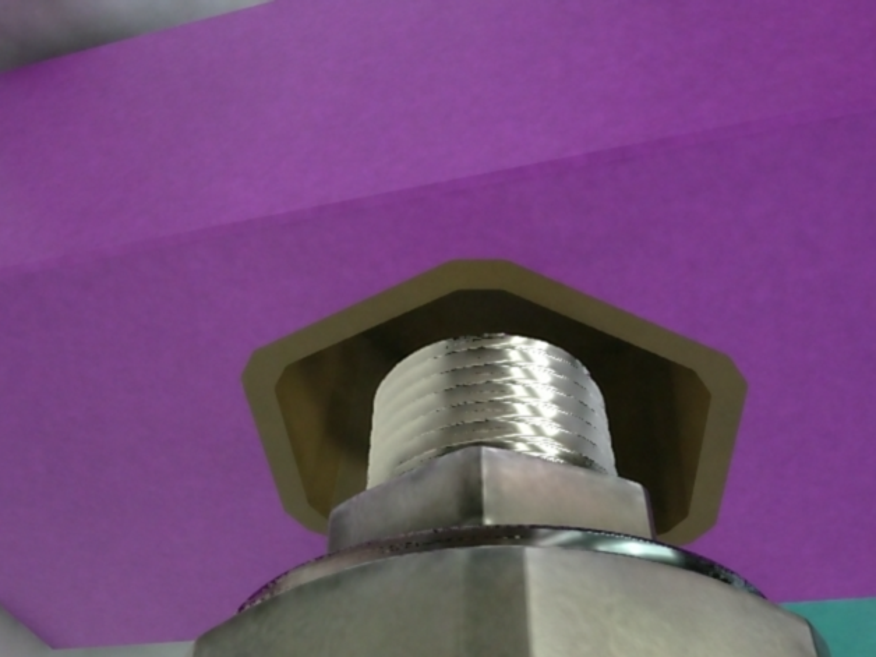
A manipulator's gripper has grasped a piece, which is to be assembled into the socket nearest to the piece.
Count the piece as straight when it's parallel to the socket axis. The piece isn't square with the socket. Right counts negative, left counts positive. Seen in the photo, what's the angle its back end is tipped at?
-5°
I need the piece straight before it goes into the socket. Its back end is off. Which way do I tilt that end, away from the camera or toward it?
Toward the camera.
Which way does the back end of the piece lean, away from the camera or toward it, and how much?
Away from the camera, 3 degrees.
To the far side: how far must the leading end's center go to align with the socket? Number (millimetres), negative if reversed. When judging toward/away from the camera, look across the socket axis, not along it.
15.9
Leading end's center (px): (487, 405)
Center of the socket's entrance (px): (490, 454)
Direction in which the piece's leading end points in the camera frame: [0.00, -0.74, 0.67]
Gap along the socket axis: 6.8 mm
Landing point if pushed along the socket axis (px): (491, 349)
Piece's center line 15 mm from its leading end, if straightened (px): (477, 554)
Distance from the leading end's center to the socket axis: 15.9 mm
